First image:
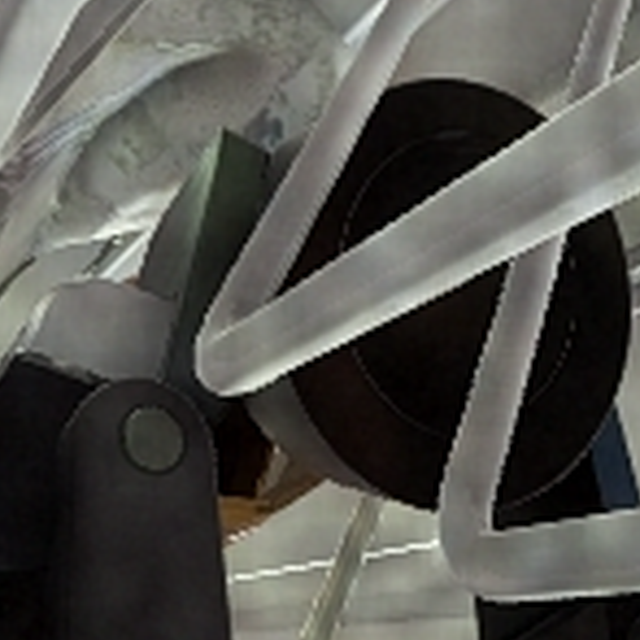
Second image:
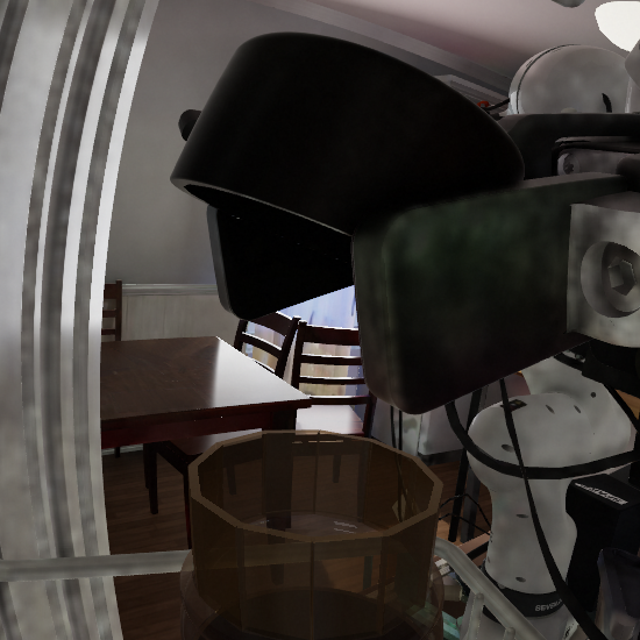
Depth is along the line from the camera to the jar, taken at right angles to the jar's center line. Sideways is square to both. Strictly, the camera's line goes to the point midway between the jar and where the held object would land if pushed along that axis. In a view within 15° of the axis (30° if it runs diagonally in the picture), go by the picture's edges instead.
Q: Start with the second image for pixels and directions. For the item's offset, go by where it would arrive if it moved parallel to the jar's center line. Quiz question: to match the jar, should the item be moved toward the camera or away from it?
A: Toward it
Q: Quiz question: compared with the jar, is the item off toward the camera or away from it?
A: Away from it
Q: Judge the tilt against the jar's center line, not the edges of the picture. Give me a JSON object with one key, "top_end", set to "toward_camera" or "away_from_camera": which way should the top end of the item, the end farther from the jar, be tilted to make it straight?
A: {"top_end": "toward_camera"}
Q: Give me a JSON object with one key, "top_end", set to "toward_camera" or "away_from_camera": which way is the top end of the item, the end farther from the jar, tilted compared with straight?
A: {"top_end": "away_from_camera"}
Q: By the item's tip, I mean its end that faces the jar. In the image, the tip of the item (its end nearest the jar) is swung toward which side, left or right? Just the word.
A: left
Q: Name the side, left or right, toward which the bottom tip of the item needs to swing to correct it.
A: right
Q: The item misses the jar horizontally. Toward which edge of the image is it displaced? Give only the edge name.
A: left
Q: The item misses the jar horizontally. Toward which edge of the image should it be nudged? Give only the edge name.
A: right
